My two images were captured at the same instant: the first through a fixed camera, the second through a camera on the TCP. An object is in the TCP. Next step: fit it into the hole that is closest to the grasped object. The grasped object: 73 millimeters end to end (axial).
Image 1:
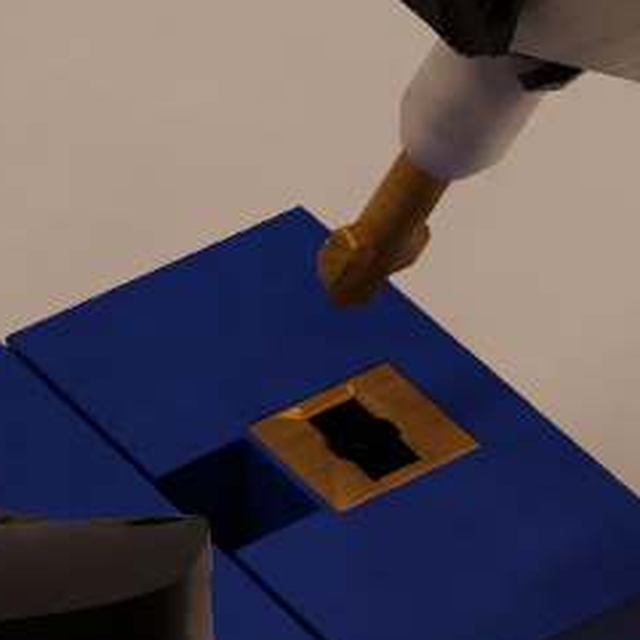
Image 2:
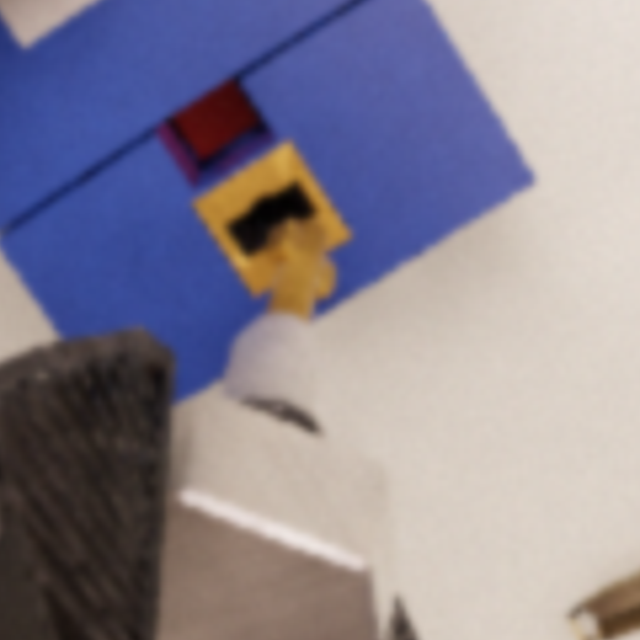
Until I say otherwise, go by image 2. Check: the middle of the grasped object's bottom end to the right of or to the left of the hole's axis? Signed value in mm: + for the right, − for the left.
5.3
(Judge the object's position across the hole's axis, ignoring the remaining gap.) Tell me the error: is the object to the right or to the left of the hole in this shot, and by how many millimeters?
To the right, 5.3 millimeters
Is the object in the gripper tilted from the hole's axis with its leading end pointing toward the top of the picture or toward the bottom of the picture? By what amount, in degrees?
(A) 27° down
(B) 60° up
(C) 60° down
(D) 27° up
D
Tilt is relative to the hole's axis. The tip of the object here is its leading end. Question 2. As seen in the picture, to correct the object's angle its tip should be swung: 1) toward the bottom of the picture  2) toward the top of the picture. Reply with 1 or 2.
1
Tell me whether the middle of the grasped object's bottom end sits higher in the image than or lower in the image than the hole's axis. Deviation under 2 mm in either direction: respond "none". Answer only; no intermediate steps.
none
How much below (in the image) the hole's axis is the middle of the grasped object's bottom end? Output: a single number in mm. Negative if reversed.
-1.5
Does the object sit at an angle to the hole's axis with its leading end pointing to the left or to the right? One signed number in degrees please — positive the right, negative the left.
10
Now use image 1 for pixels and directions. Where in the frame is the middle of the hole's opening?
[363, 435]
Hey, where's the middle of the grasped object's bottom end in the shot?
[340, 298]
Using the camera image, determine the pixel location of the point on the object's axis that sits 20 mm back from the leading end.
[418, 178]
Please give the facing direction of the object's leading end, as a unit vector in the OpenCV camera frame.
[-0.42, 0.61, 0.68]
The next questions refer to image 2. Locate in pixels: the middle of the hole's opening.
[271, 219]
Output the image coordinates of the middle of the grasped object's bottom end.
[310, 225]
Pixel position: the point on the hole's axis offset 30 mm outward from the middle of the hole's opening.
[275, 255]
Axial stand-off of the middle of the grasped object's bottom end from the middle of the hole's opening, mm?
14.1 mm
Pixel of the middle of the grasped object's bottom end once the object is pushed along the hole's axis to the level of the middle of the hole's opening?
[306, 210]
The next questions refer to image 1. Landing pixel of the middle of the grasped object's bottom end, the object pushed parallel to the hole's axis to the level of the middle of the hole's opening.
[349, 404]
